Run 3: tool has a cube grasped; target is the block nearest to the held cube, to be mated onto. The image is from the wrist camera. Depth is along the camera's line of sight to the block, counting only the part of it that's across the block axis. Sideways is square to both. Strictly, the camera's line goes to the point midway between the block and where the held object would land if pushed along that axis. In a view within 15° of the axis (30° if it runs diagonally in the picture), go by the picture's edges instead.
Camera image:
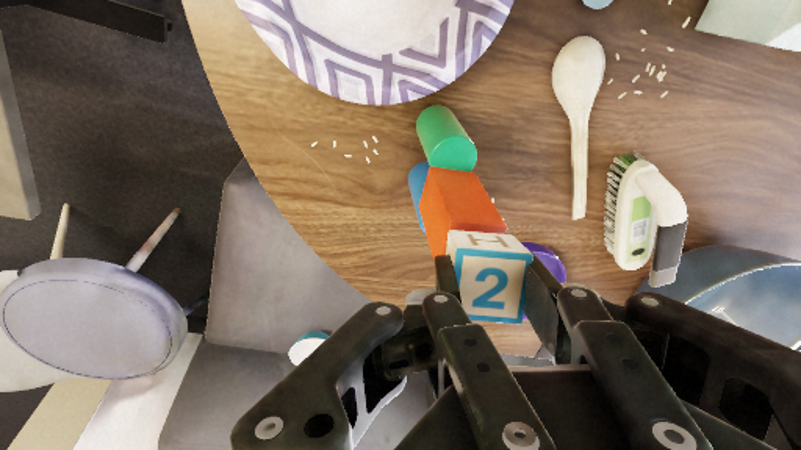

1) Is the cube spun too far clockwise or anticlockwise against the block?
anticlockwise

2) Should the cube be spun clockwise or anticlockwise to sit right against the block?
clockwise

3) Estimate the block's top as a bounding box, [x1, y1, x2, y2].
[434, 219, 509, 273]

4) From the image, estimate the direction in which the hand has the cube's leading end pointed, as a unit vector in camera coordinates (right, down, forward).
[0.02, -0.23, 0.97]

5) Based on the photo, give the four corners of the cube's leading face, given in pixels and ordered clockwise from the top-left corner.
[448, 229], [513, 234], [504, 295], [441, 290]

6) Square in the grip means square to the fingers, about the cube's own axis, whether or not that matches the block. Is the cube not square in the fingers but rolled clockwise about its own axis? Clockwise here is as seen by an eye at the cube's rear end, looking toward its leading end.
Yes

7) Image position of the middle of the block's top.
[470, 248]

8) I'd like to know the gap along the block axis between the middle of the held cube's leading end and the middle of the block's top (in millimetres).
11 mm

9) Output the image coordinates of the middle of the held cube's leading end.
[476, 262]

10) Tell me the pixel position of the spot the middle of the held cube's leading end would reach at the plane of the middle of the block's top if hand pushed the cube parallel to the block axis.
[470, 249]

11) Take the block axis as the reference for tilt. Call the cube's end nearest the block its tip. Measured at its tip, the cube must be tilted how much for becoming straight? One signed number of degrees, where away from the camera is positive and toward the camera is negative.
-22°

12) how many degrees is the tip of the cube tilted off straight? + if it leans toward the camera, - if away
-22°
